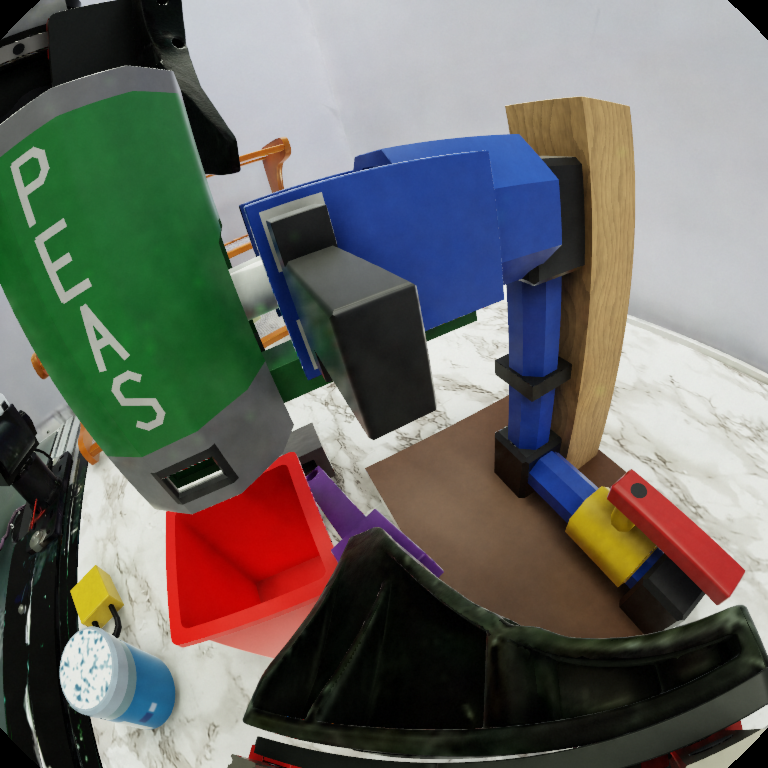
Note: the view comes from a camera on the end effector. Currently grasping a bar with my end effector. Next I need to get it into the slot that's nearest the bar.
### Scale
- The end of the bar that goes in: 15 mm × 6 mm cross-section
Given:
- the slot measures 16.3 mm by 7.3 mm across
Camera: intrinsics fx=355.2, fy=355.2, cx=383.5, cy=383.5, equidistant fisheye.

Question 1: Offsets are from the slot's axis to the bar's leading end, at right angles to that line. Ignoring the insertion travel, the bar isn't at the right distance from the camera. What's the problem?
It's too close to the camera.
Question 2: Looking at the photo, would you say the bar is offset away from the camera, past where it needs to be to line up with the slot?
No
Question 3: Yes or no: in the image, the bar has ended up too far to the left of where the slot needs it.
No
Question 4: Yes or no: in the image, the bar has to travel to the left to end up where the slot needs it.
Yes
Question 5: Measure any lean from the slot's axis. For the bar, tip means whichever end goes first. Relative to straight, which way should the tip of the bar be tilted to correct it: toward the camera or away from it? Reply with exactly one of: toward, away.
toward
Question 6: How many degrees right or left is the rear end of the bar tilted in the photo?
8° right.
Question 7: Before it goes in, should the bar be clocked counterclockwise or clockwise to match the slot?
clockwise
